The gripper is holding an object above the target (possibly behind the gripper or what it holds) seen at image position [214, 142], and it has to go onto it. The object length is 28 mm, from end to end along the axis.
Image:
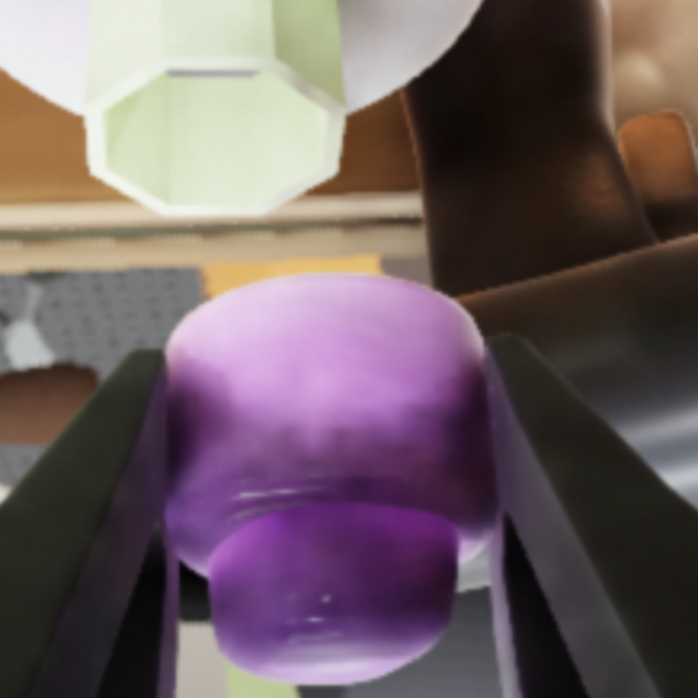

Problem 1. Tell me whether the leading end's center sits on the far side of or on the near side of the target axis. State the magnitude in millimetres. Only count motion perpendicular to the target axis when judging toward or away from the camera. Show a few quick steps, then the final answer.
Leading end at [323, 351], target at [214, 142]
Gap along the axis ≈ 10.5 mm
Pushed straight on, it lands at [317, 250]
Its miss has a component of 111.1 px to the far side
Scale that way ≈ 6.86 px/mm
Offset = 111.1 / 6.86 = 16.2 mm
Answer: 16.2 mm to the far side
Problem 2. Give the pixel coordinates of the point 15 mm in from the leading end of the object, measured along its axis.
[331, 511]
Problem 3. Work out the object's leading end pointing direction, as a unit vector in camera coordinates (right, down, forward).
[-0.04, -0.76, 0.65]
